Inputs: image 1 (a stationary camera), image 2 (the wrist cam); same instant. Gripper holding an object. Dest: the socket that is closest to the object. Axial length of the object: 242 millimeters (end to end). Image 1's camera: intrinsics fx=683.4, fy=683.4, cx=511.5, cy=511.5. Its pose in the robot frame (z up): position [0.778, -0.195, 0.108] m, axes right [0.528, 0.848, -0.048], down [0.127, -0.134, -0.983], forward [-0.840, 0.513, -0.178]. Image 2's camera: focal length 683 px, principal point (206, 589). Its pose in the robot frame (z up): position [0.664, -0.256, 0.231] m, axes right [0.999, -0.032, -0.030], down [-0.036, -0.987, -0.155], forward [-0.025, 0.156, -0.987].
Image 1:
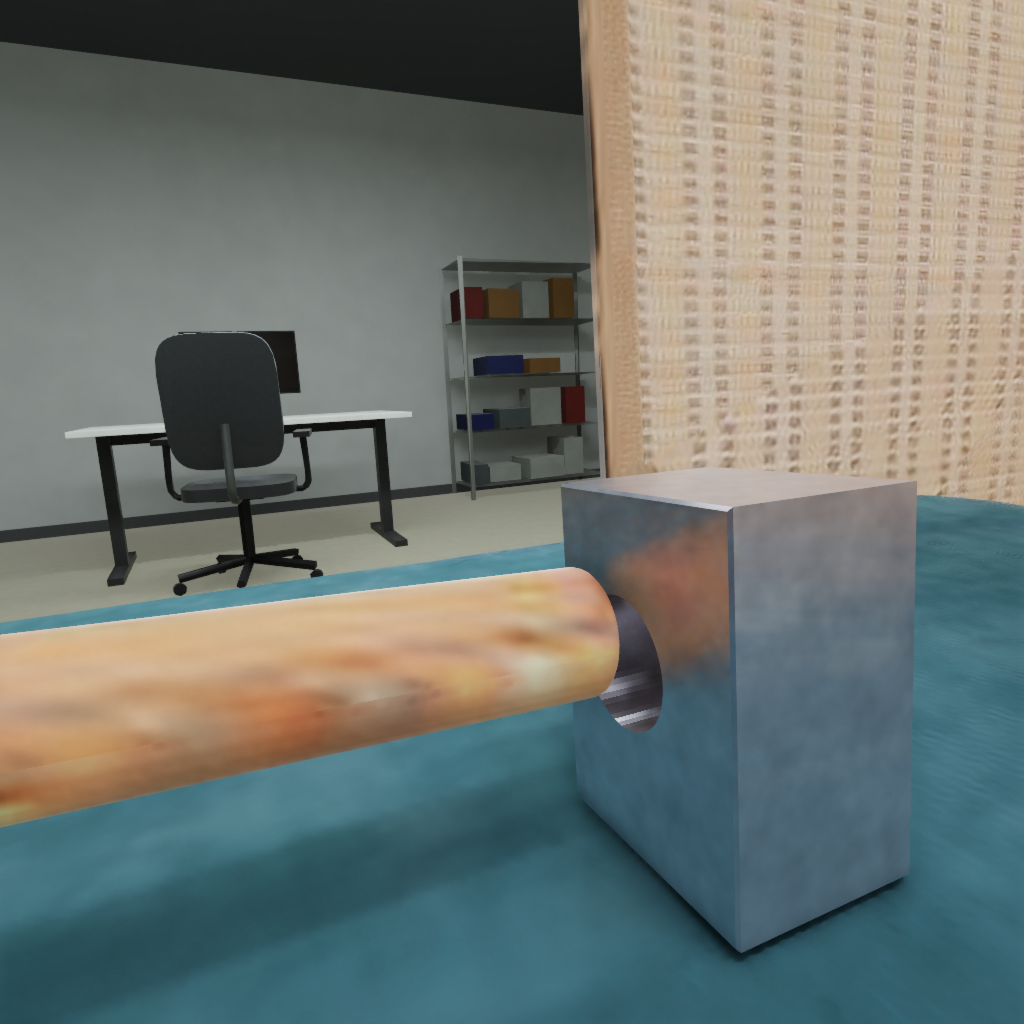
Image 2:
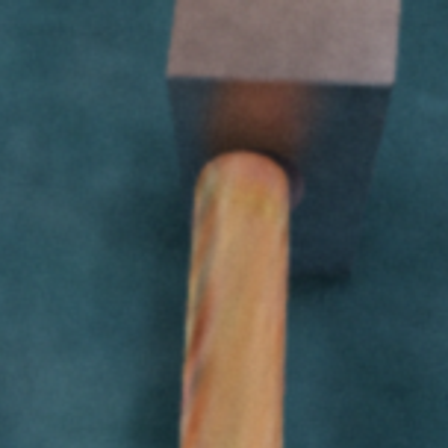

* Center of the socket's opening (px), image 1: (620, 663)
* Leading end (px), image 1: (583, 631)
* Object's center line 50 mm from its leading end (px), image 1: (332, 673)
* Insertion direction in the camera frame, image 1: [0.91, -0.12, 0.39]
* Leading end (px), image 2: (242, 187)
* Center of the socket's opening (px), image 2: (256, 187)
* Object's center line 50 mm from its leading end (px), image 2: (235, 348)
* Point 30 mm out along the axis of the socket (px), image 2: (246, 281)
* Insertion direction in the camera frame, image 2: [0.11, -0.98, 0.15]
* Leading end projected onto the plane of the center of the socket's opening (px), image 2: (244, 168)
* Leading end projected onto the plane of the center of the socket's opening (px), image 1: (610, 625)
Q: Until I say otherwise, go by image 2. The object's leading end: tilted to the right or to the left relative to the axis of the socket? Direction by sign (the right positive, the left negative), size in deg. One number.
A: -3
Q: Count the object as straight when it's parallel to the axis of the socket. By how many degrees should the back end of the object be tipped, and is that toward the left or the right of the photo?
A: 3°, toward the left.
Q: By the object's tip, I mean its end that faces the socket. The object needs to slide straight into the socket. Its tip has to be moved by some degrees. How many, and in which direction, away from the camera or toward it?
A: 4 degrees, toward the camera.
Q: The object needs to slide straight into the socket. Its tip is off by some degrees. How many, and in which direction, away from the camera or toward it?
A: 4 degrees, away from the camera.
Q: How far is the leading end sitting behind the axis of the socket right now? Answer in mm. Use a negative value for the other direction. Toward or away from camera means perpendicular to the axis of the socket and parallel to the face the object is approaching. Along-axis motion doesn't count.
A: -6.6
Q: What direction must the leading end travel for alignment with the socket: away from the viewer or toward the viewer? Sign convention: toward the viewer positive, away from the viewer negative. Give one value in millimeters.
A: -6.6
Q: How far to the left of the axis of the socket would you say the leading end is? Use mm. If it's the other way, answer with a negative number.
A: 4.0
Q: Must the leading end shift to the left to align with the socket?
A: No
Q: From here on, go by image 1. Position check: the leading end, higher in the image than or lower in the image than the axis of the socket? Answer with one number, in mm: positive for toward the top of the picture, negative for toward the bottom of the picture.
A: 7.7
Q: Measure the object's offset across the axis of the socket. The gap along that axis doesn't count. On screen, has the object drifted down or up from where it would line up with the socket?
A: Up
